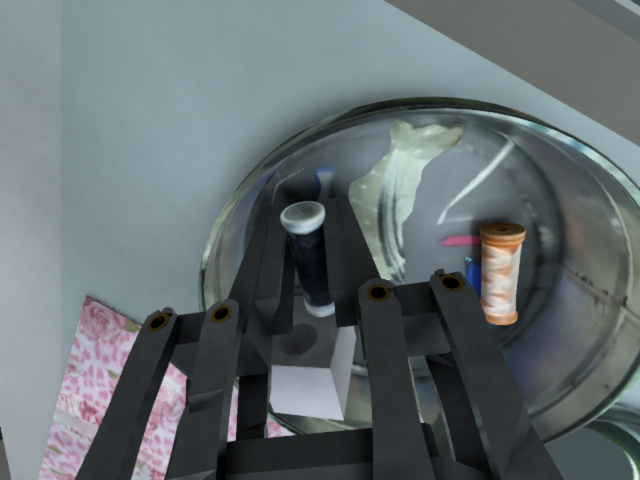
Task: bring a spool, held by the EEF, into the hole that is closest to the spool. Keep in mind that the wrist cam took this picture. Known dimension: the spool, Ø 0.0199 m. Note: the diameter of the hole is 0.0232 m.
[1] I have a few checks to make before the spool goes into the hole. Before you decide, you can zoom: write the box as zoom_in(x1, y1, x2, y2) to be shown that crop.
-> zoom_in(200, 130, 450, 380)
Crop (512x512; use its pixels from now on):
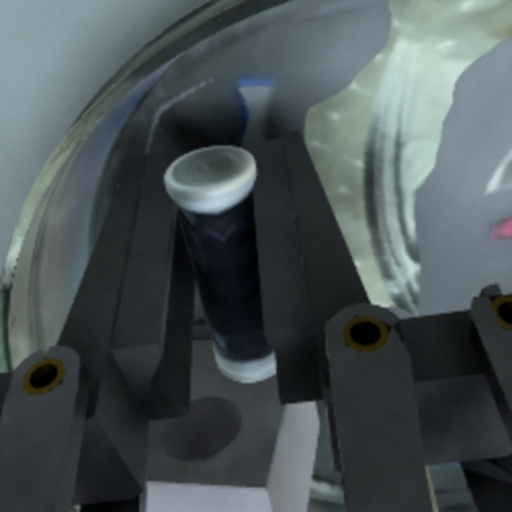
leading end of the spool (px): [252, 353]
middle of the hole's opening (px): [200, 426]
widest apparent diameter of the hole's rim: 87 px
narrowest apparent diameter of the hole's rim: 59 px
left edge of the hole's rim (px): [158, 439]
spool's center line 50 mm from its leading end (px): [216, 199]
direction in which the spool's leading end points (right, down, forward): [0.17, 0.81, 0.57]
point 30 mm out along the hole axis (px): [172, 336]
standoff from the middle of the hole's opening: 16.0 mm
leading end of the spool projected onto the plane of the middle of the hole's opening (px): [263, 399]

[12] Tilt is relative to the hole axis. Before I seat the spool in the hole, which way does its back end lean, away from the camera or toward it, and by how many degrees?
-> Toward the camera, by 12 degrees.

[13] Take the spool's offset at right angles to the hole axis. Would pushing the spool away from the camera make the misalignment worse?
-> Yes

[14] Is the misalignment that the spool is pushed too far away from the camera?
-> Yes
